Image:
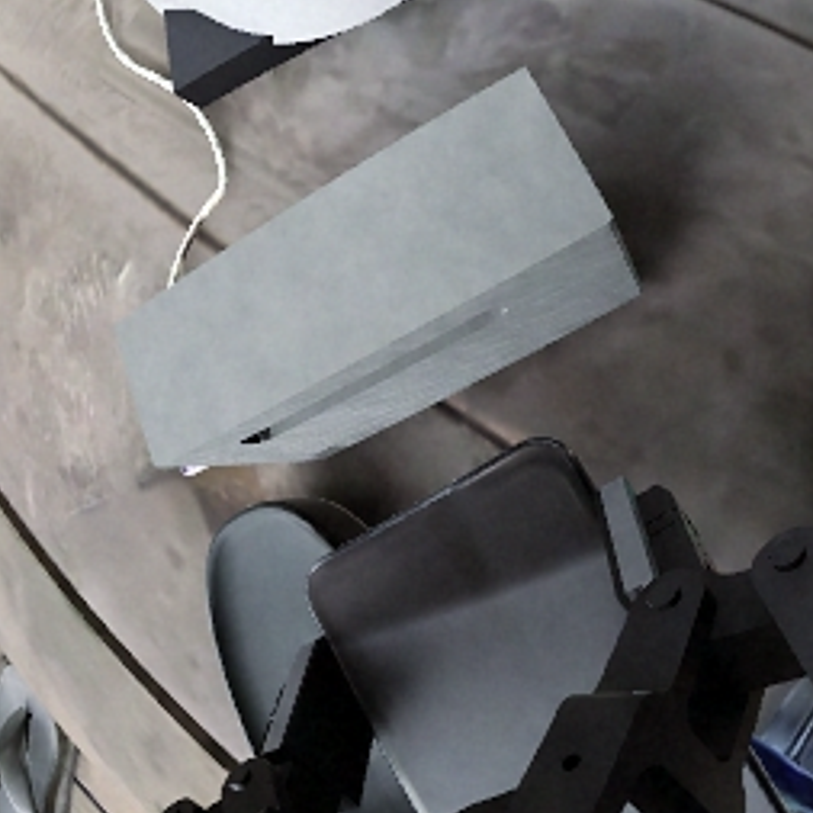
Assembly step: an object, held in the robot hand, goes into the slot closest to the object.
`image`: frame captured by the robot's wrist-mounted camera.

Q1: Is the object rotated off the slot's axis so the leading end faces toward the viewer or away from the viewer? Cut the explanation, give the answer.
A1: away

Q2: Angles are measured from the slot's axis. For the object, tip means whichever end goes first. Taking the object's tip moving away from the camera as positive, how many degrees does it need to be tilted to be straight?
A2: -6.7°
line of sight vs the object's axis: 80.0°

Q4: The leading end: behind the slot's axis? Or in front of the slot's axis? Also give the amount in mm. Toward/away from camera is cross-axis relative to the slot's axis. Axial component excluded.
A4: Unclear from this view: somewhere between 14.0 mm in front and 0.0 mm. A closer look or another angle would help.

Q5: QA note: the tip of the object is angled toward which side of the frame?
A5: Left

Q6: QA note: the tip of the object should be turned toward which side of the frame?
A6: Right
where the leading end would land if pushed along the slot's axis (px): (362, 375)
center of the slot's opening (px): (366, 382)
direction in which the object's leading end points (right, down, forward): [-0.47, -0.78, 0.41]
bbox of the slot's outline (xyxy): [238, 307, 505, 444]
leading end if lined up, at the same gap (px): (419, 505)
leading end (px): (418, 504)
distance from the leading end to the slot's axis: 7.4 mm
